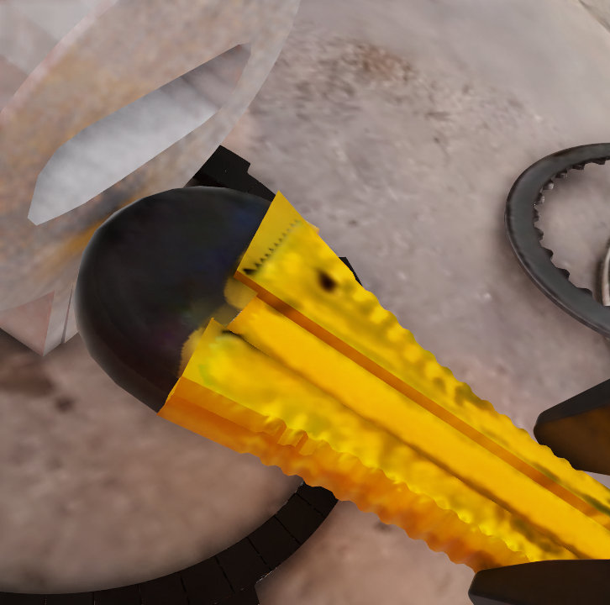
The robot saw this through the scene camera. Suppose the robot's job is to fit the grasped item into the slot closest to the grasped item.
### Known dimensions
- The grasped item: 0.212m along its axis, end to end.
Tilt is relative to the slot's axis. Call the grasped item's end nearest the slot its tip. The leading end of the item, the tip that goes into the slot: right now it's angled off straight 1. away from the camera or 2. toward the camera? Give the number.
1

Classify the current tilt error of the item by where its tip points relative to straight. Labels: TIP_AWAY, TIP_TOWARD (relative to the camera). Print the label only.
TIP_AWAY

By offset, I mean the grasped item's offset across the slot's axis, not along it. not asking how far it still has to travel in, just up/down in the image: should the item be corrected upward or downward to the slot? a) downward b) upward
b

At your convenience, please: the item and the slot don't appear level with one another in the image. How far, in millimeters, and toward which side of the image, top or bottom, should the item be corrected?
Toward the top, 15.0 mm

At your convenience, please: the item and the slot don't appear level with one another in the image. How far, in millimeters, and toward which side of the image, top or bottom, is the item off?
Toward the bottom, 15.0 mm

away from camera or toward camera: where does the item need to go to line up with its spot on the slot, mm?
toward camera, 14.7 mm

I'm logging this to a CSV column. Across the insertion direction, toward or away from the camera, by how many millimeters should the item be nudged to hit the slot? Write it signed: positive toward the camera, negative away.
14.7

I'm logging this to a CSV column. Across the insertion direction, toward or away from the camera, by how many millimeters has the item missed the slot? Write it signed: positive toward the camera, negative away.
-14.7

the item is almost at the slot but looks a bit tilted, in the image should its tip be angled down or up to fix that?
its tip should be angled up.

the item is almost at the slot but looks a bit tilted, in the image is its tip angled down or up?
its tip is angled down.

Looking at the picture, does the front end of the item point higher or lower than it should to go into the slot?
lower
